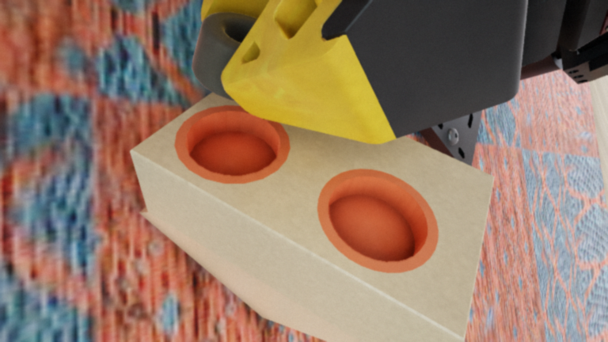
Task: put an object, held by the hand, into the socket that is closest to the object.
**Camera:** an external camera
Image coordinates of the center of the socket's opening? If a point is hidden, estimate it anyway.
(234, 140)
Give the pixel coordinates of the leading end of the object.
(237, 77)
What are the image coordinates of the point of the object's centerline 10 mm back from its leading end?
(244, 45)
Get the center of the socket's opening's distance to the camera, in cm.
10.3 cm
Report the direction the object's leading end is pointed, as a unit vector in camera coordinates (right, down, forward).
[-0.33, 0.66, 0.67]
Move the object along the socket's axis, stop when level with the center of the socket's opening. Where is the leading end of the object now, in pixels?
(236, 110)
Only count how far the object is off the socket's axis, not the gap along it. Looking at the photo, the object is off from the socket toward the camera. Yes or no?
No
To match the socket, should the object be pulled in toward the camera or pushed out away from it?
Pulled in
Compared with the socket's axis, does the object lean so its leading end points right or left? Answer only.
Left
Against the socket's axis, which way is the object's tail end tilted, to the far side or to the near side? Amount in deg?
Far side, 1.0°
